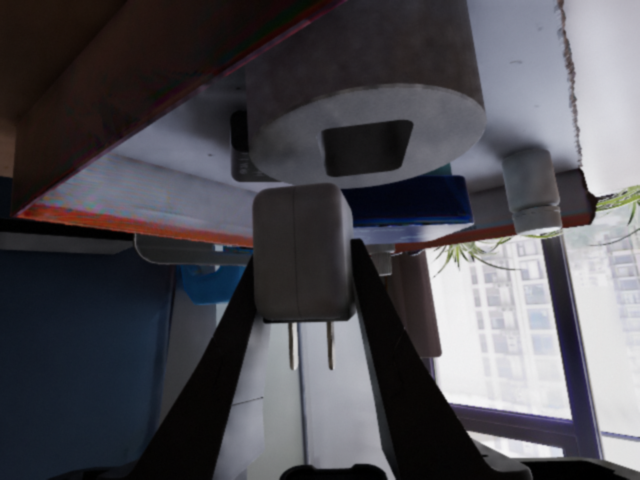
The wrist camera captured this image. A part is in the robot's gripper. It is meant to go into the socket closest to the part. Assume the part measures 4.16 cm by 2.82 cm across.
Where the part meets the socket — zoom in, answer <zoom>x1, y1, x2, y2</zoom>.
<zoom>100, 70, 460, 430</zoom>
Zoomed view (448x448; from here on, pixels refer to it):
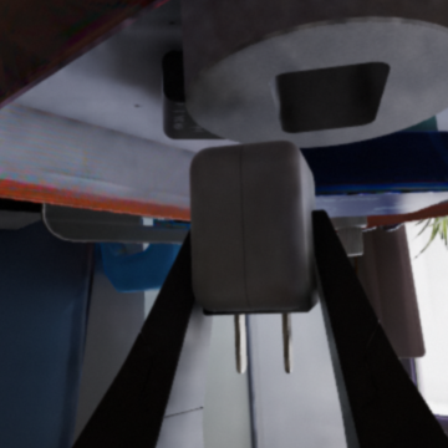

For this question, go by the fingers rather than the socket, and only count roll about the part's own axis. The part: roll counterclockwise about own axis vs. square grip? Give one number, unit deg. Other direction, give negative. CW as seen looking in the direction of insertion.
+7

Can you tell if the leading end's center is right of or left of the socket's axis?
left

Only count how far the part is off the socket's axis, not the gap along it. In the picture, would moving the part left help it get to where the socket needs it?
No

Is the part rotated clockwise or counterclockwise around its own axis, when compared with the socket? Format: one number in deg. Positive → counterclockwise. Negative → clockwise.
+5

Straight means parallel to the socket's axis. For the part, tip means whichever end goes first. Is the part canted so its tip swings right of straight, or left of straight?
Right

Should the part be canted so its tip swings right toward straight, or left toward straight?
Left

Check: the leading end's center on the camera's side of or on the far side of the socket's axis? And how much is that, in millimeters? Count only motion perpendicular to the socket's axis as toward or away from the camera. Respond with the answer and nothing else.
camera's side, 2.4 mm

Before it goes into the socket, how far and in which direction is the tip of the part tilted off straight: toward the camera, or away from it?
3° toward the camera

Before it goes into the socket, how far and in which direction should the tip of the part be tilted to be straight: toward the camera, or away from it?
3° away from the camera

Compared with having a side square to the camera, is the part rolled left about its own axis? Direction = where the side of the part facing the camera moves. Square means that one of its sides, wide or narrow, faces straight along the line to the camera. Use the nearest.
yes
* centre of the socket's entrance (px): (328, 103)
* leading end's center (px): (257, 156)
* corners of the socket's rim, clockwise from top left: (266, 75), (393, 59), (373, 124), (283, 134)
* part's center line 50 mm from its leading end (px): (266, 337)
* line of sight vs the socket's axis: 67°
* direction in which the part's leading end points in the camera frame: [-0.05, -0.99, 0.12]
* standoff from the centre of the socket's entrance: 14.8 mm
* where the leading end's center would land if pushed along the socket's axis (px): (254, 107)
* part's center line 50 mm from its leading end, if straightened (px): (271, 337)
